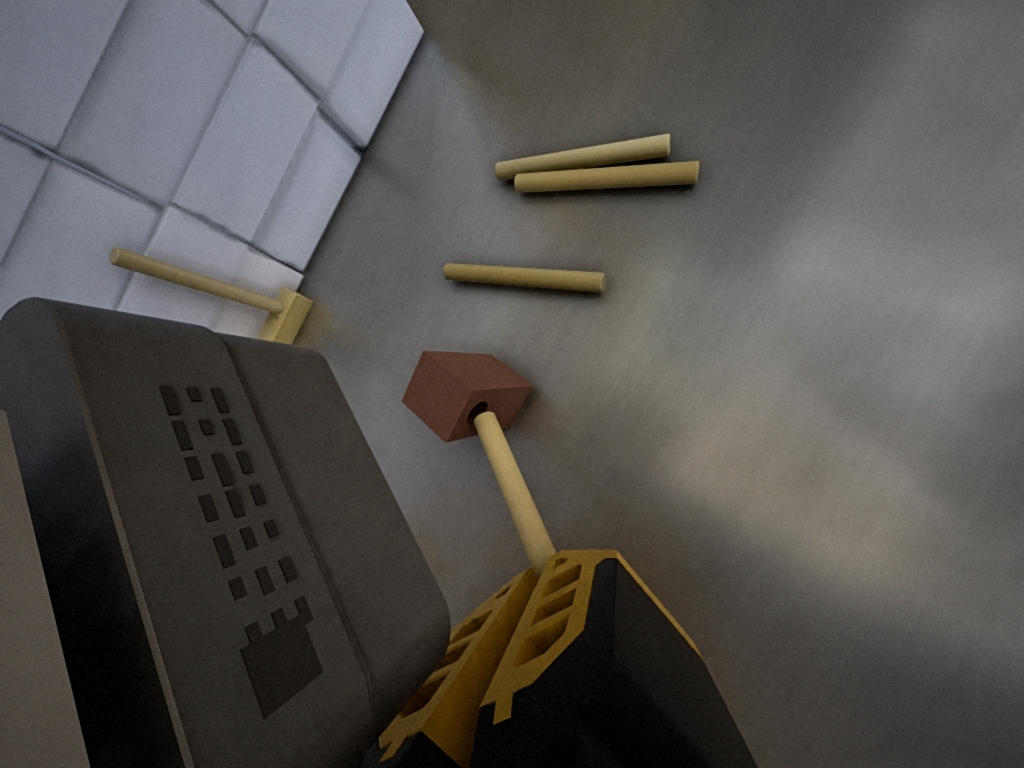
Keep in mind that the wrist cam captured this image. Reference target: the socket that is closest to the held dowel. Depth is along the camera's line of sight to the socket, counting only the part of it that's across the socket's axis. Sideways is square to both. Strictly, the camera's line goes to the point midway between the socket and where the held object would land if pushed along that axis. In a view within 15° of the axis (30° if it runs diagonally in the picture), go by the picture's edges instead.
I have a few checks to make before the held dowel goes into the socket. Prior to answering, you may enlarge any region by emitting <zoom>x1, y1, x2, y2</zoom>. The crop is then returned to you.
<zoom>440, 370, 570, 500</zoom>
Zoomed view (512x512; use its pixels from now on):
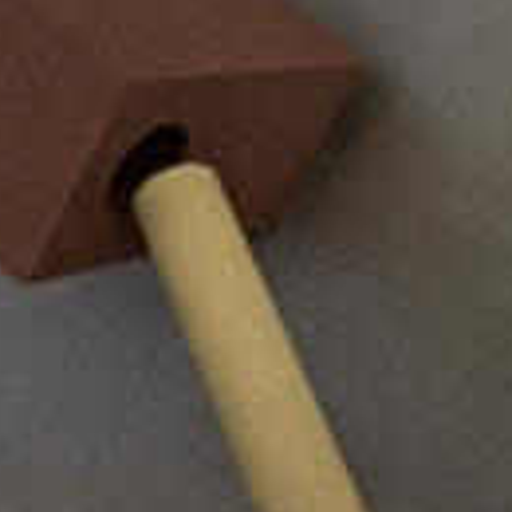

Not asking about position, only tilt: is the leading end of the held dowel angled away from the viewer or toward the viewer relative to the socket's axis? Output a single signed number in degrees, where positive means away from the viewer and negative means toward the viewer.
5

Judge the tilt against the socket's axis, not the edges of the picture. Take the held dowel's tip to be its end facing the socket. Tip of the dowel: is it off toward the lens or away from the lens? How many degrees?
Away from the lens, 5°
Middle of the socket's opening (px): [147, 170]
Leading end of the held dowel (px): [172, 187]
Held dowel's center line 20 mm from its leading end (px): [244, 357]
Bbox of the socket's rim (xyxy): [105, 124, 187, 215]
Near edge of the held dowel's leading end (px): [156, 171]
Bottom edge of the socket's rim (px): [110, 213]
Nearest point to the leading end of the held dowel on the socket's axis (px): [171, 190]
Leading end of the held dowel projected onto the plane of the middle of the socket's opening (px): [148, 167]
